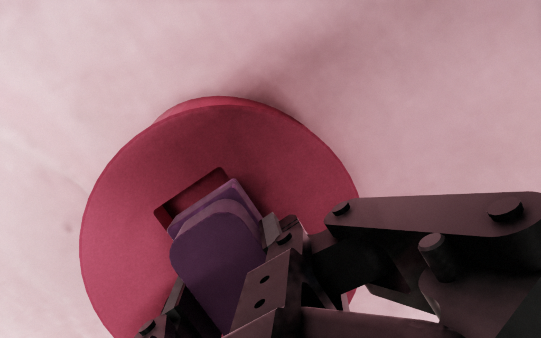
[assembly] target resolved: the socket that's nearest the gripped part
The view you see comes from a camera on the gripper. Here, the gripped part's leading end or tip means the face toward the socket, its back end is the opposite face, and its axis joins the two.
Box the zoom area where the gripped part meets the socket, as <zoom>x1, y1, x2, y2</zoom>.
<zoom>110, 38, 410, 338</zoom>
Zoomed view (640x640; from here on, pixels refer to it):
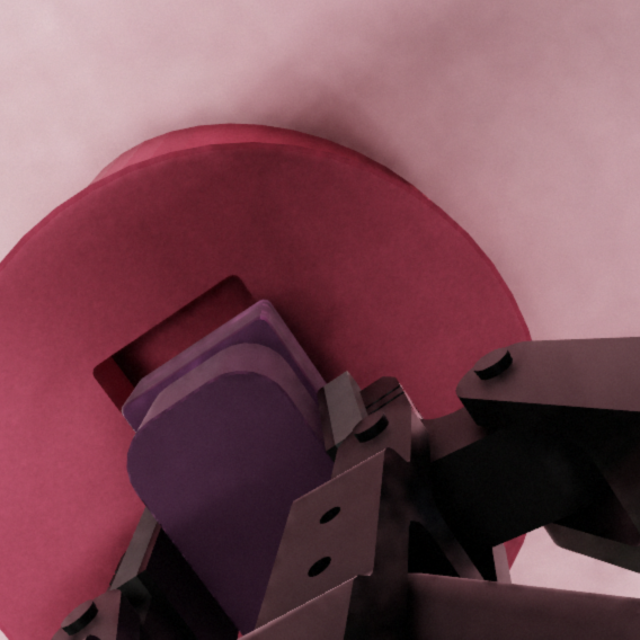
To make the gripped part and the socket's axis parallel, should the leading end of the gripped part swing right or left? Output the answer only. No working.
left
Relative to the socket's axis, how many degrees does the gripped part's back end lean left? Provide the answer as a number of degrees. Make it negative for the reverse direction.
5
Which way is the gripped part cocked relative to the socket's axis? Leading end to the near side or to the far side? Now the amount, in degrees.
near side, 1°
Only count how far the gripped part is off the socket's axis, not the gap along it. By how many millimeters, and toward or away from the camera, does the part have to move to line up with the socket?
3.2 mm toward the camera.
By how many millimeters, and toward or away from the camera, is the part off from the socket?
3.2 mm away from the camera.
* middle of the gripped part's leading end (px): (288,463)
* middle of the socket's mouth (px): (256,450)
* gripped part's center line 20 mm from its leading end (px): (288,502)
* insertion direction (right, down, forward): [-0.14, -0.11, 0.98]
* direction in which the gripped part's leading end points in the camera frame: [-0.06, -0.14, 0.99]
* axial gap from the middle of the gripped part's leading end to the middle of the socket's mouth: 2.8 mm
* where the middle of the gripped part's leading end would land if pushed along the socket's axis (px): (287,459)
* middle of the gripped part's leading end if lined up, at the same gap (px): (256,454)
